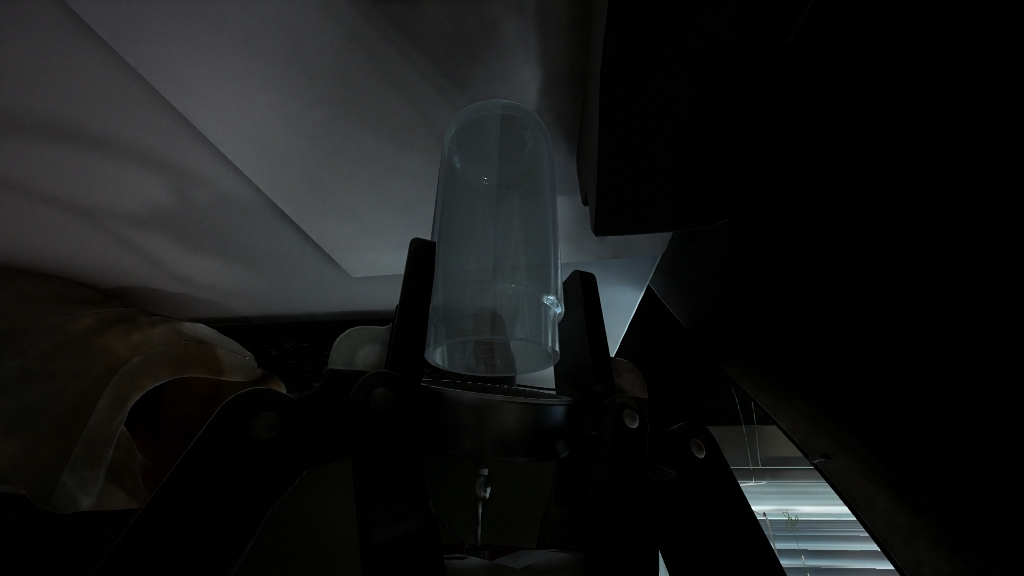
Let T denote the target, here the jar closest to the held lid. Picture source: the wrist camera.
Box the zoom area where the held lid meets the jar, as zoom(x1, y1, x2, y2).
zoom(370, 260, 600, 490)
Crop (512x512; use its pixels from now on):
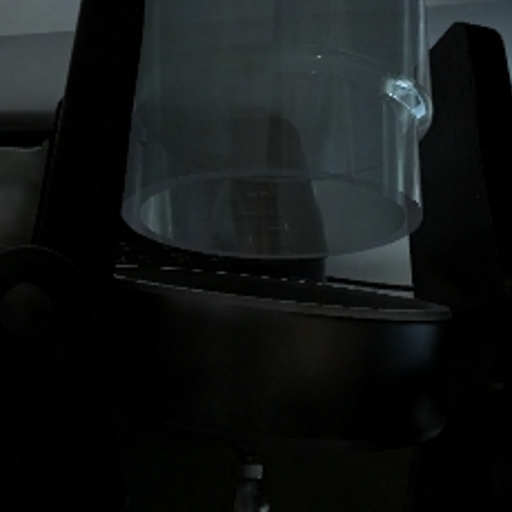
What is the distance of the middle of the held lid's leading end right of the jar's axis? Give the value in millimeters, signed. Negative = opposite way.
-0.1
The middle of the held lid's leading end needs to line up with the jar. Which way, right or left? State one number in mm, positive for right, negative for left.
0.1
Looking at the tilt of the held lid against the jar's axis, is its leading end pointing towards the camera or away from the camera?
Towards
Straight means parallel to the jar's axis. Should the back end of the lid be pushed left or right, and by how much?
Right, 6°
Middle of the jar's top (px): (273, 221)
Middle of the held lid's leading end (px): (270, 286)
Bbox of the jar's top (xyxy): [122, 168, 423, 260]
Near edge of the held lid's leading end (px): (263, 299)
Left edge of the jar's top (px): (121, 219)
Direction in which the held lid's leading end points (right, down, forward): [0.11, -0.97, 0.21]
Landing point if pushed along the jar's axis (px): (272, 220)
